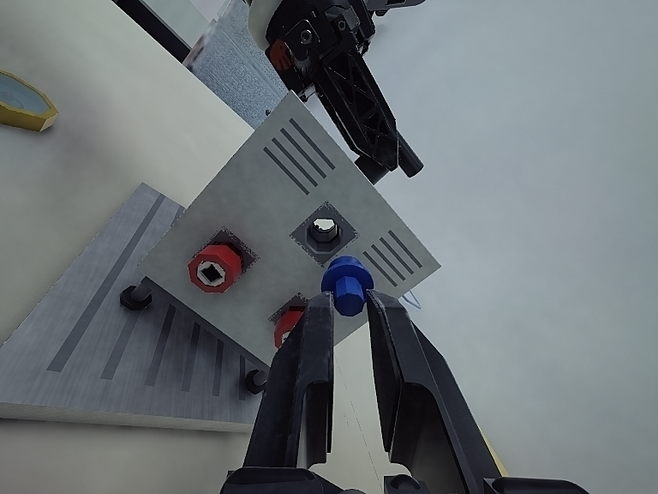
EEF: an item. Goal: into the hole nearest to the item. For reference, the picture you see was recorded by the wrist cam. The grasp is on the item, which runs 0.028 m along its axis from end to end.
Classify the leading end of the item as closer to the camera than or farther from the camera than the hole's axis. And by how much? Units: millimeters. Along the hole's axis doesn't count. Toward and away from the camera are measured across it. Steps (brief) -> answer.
Leading end at (345, 270), hole at (323, 236)
Gap along the axis ≈ 19.2 mm
Pushed straight in, it lands at (342, 255)
Its miss has a component of 21.0 px farther from the camera
Scale that way ≈ 1.68 px/mm
Offset = 21.0 / 1.68 = 12.5 mm
Final answer: 12.5 mm farther

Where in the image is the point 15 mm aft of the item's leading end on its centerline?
(347, 287)

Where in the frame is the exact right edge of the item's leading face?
(362, 269)

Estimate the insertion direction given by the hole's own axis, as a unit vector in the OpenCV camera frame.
[-0.01, -0.36, 0.93]

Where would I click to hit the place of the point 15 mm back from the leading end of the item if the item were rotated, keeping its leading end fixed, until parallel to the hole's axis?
(347, 286)

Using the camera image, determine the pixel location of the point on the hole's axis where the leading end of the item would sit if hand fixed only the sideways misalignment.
(323, 248)
